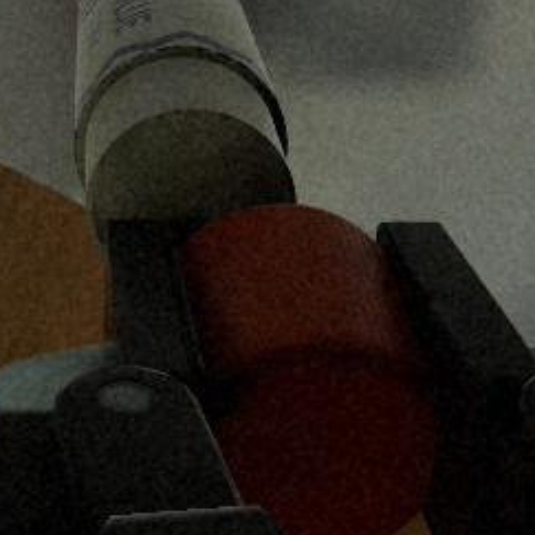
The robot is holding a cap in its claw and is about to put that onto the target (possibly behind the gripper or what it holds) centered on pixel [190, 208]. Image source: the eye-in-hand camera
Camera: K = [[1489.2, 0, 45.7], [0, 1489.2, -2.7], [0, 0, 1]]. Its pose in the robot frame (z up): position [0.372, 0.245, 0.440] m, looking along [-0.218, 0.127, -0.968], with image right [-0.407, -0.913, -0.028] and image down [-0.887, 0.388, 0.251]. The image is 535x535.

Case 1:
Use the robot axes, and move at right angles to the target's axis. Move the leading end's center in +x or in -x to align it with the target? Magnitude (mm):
+x, 12 mm
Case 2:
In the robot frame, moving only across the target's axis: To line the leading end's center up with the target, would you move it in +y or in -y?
+y
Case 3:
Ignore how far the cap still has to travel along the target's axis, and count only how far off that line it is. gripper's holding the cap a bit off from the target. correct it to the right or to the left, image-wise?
to the left
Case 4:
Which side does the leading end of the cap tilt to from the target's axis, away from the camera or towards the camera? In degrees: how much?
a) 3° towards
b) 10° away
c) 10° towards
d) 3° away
c
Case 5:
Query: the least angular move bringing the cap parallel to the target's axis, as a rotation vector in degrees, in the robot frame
[1, 10, 0]
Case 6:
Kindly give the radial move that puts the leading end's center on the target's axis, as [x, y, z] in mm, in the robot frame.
[12.5, 4.3, 0.0]
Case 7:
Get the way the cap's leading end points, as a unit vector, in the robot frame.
[0.17, -0.02, -0.98]
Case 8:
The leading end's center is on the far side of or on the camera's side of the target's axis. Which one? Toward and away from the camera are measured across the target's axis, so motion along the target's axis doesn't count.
Far side
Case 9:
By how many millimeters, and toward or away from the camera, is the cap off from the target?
11 mm away from the camera.
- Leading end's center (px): (273, 307)
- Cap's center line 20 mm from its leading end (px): (306, 430)
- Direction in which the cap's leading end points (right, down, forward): [-0.02, -0.41, 0.91]
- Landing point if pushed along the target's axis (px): (268, 289)
